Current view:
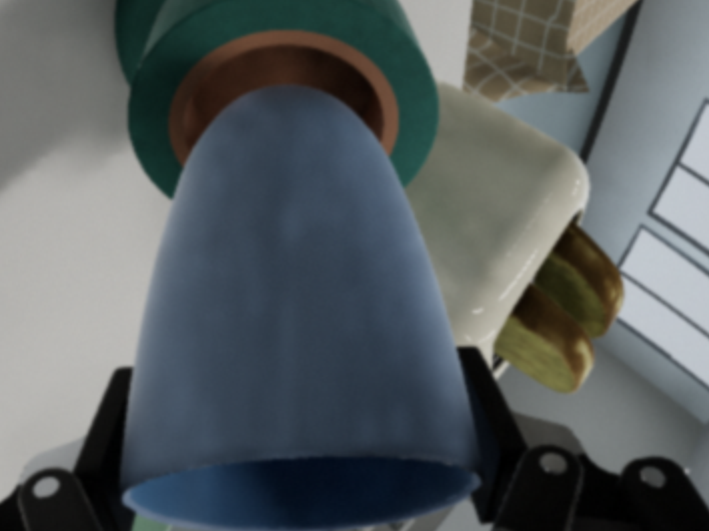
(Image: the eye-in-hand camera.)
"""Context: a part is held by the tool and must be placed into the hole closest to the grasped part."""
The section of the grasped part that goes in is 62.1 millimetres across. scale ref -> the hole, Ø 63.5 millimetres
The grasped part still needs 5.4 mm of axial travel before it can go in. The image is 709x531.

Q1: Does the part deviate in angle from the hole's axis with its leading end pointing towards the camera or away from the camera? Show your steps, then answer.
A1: Leading end at (285,143)
50 mm back along its center line: (291,272)
If it were straight, that would be at (291,266)
The difference has a component of 6.7 px away from the camera
At about 2.48 px/mm, that's 6.7 / 2.48 = 2.7 mm
Its tail end leans asin(2.7 / 50) = 3° that way, so its leading end points towards the camera
=> Towards
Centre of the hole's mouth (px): (284,131)
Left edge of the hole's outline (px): (184,138)
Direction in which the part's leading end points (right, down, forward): [-0.05, -0.89, 0.46]
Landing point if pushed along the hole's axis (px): (285,133)
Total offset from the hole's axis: 1.0 mm
